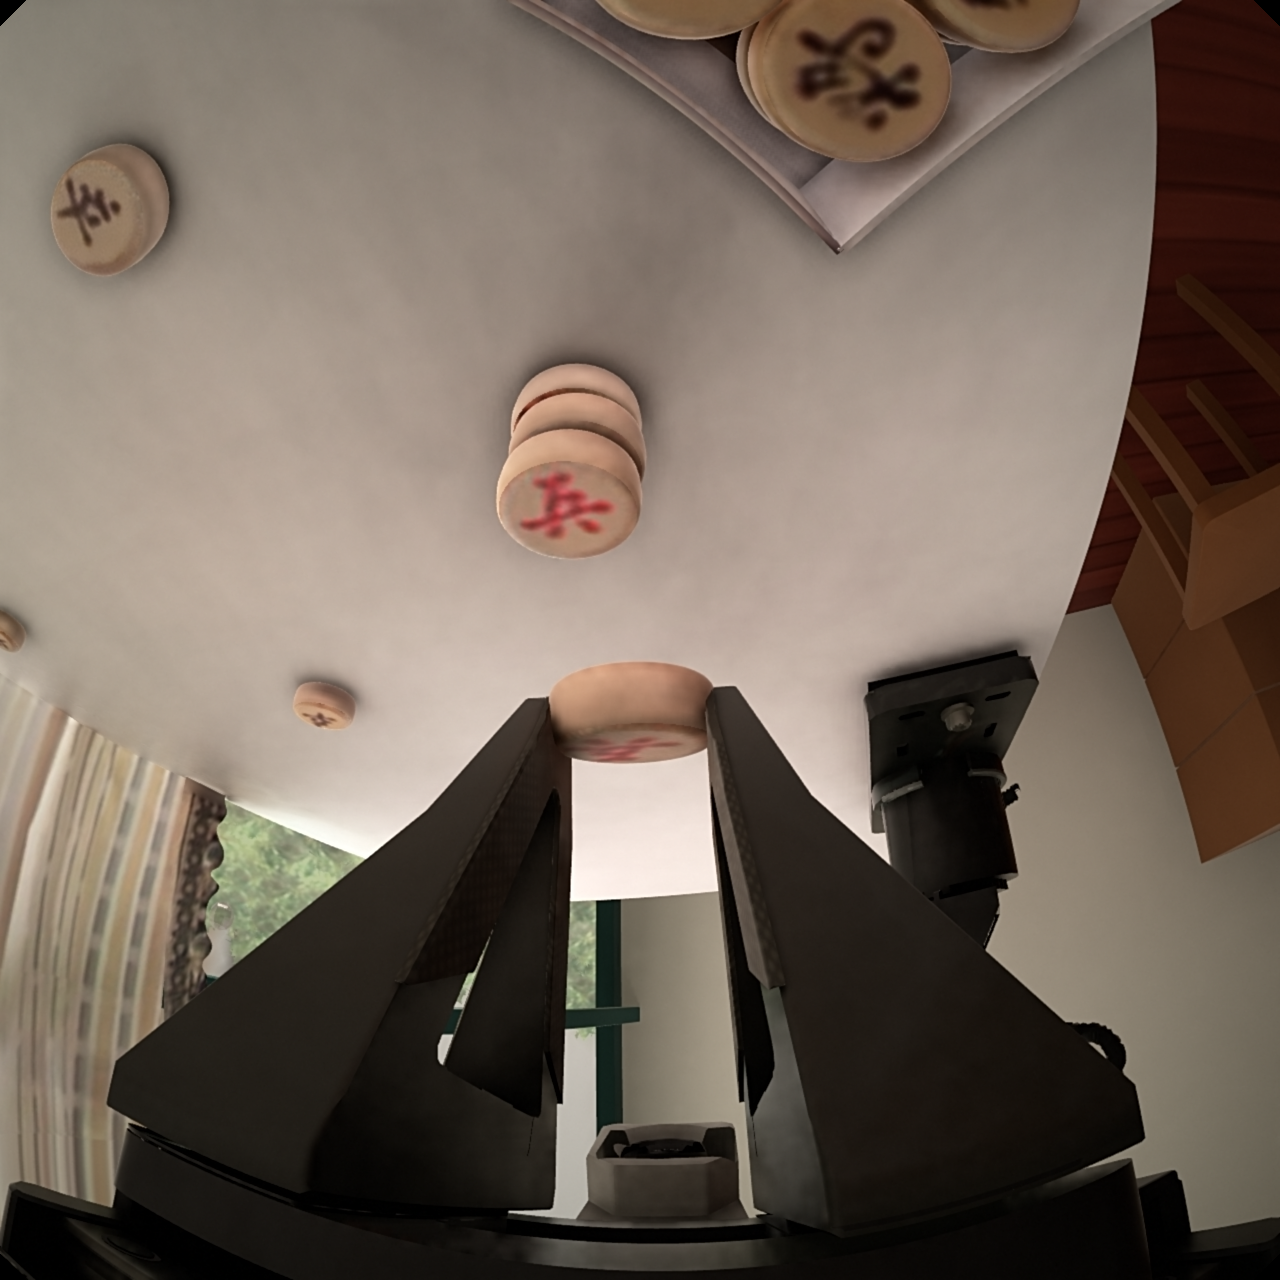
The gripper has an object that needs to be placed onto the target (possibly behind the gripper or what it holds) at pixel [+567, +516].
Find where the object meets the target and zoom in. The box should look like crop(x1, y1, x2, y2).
crop(460, 390, 950, 880)
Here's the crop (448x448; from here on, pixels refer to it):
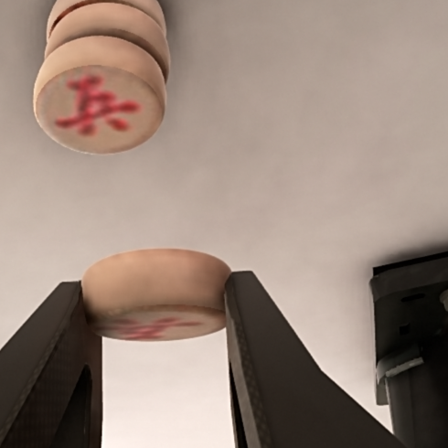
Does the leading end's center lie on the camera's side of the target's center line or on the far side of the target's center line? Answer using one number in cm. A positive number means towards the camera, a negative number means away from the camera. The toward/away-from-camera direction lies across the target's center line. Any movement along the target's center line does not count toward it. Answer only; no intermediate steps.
-0.7
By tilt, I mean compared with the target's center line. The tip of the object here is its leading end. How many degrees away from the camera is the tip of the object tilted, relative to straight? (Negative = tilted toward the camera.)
-9.6°
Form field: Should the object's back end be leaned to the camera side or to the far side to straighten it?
The back end should be leaned 9.6° to the camera side.
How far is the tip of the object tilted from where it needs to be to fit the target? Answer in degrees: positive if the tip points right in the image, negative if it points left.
-2.3°
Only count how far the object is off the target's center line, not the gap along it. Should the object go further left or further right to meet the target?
left
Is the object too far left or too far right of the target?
right
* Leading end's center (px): x=156, y=271
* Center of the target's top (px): x=98, y=115
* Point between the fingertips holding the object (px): x=159, y=302
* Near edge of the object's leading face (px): x=163, y=244
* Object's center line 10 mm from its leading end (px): x=159, y=327
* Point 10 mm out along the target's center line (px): x=95, y=154
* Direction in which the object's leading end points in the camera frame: [-0.04, -0.92, 0.40]
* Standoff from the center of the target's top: 3.1 cm
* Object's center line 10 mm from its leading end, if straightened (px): x=157, y=324
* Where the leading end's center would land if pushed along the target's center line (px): x=156, y=140
